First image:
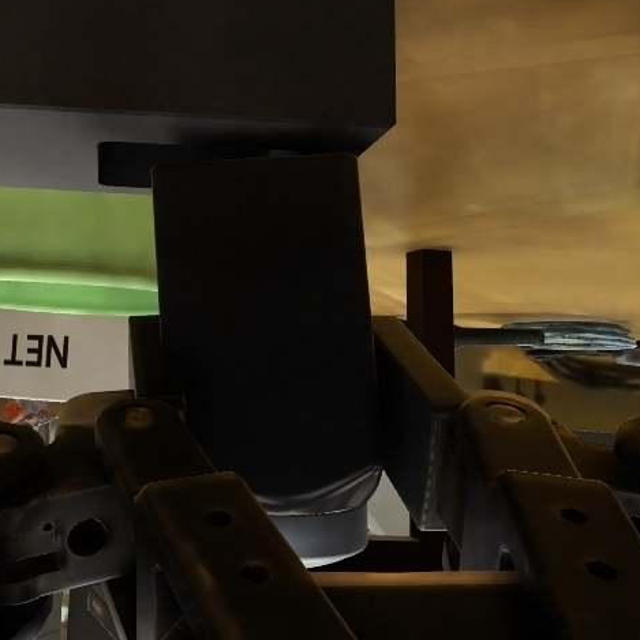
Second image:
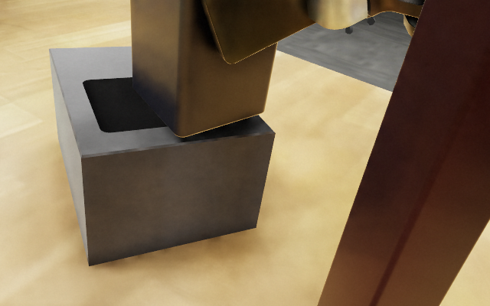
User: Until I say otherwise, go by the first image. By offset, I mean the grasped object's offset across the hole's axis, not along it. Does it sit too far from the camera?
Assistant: No.
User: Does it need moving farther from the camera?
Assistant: Yes.
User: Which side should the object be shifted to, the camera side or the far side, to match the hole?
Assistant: The far side, 14.2 mm.
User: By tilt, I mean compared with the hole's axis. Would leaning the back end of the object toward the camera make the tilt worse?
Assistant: No
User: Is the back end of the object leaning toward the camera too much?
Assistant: No
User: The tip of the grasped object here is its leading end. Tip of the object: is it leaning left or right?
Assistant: Left.
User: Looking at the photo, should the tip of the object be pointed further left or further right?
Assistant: It should be pointed further right.
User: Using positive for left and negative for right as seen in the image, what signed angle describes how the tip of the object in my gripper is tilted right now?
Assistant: 4°
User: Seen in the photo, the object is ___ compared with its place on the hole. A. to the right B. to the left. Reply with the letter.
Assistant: A
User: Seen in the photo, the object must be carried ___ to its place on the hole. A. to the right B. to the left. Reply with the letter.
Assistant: B
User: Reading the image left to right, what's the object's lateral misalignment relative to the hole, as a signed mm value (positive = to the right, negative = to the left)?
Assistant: +12.4 mm
